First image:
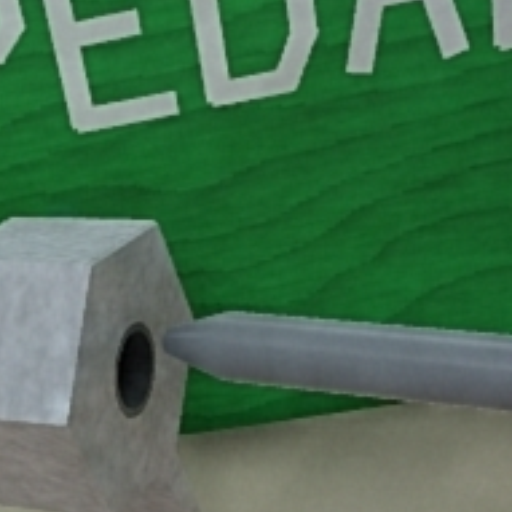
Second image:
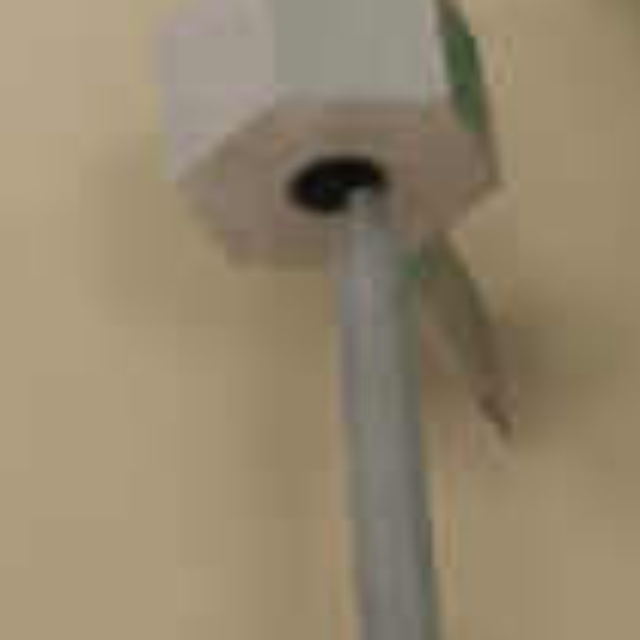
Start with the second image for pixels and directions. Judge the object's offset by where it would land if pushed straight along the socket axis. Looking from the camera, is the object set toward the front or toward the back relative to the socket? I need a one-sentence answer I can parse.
It is set toward the front.

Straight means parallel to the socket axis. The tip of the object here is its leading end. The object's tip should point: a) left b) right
a

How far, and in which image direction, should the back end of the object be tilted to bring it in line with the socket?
3° to the right

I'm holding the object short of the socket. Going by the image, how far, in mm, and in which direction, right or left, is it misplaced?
1.9 mm, right

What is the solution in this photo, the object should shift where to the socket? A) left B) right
A

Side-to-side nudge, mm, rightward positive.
-1.9 mm
